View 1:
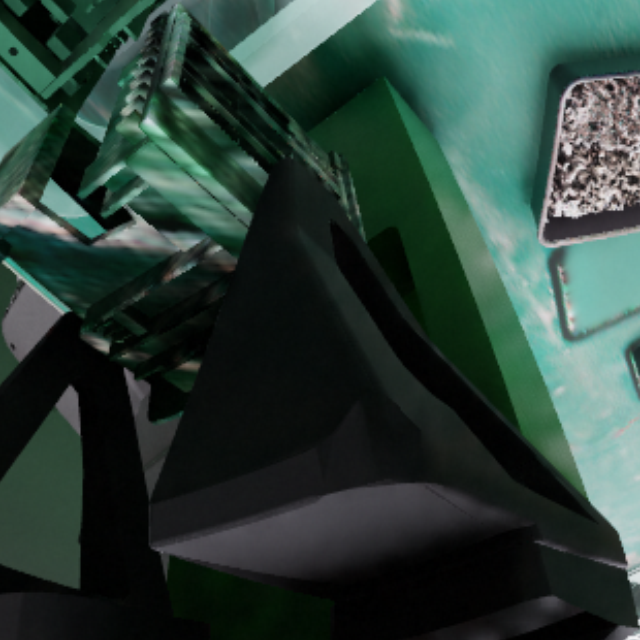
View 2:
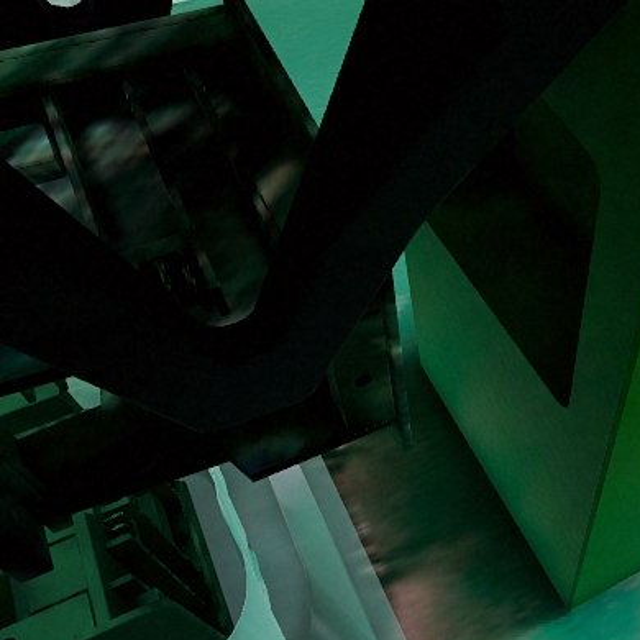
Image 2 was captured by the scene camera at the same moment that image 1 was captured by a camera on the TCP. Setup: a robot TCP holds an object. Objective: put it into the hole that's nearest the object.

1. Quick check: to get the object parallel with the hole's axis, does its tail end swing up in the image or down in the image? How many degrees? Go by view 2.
Down, 2°
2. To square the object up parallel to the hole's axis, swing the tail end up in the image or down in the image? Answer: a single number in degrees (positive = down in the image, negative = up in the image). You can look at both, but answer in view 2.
2
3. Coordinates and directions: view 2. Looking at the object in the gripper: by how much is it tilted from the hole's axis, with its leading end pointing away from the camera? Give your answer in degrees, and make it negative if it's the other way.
1
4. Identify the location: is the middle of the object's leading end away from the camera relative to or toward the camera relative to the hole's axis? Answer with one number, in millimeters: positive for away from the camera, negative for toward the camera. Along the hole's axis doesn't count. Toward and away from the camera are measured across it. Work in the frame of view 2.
5.1
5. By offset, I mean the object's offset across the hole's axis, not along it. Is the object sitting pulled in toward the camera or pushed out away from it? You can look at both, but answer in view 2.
Pushed out away from the camera, 5.1 mm.
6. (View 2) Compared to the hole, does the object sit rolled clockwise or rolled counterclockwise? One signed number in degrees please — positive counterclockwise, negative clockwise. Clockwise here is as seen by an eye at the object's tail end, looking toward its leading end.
-1
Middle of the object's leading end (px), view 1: [254, 292]
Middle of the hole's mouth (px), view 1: [309, 363]
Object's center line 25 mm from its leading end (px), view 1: [176, 228]
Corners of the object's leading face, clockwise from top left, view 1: [171, 268], [346, 152], [385, 326], [149, 439]
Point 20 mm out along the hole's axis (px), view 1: [255, 322]
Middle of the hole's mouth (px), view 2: [479, 184]
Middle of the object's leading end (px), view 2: [328, 236]
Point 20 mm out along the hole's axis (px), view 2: [364, 226]
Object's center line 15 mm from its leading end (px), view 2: [234, 266]
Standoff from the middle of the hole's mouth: 25.0 mm
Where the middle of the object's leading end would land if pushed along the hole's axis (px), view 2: [468, 185]
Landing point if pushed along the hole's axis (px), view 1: [321, 346]
